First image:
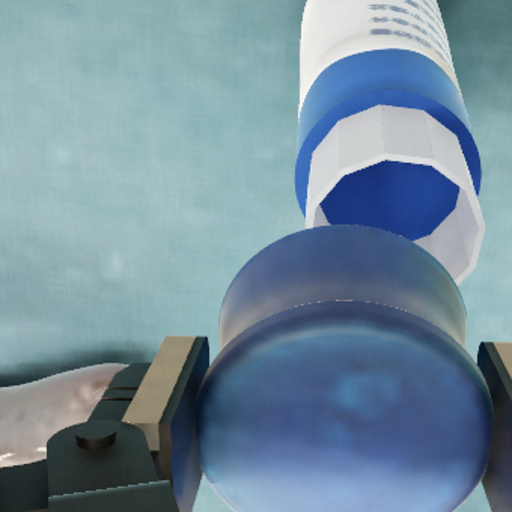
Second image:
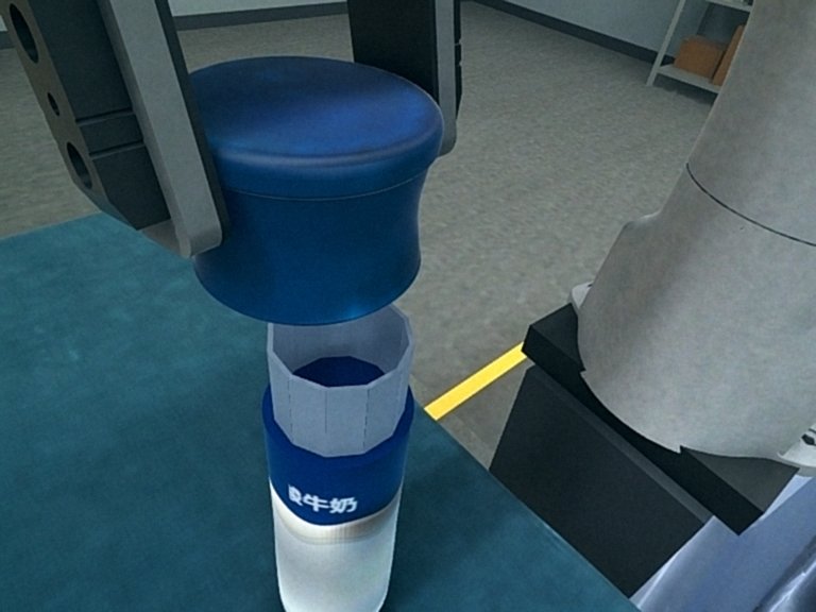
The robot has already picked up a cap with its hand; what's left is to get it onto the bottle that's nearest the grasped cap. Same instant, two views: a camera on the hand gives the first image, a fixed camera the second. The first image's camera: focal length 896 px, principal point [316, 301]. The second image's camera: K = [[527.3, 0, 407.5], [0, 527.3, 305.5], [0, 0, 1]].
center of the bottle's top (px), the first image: [393, 237]
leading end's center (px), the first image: [342, 333]
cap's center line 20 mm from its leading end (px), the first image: [343, 399]
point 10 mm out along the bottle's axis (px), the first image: [396, 260]
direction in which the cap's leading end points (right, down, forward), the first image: [0.02, -0.53, 0.85]
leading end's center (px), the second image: [310, 250]
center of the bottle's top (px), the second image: [341, 334]
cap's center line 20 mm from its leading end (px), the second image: [308, 163]
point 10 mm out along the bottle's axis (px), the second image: [342, 306]
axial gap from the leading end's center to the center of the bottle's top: 34.1 mm
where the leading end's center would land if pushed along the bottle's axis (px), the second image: [313, 359]
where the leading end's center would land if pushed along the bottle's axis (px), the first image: [342, 245]

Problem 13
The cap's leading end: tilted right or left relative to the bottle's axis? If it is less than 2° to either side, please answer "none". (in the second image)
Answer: none

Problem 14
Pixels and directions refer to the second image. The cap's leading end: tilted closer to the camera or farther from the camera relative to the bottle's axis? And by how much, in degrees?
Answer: 0°

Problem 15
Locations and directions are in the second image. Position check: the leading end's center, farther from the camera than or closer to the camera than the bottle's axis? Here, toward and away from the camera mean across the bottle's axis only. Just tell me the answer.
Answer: closer

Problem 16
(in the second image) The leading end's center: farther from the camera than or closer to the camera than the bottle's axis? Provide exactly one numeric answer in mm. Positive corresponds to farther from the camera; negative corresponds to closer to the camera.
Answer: -9.0

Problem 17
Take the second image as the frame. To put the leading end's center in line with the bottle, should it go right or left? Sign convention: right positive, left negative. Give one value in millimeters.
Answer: 7.2
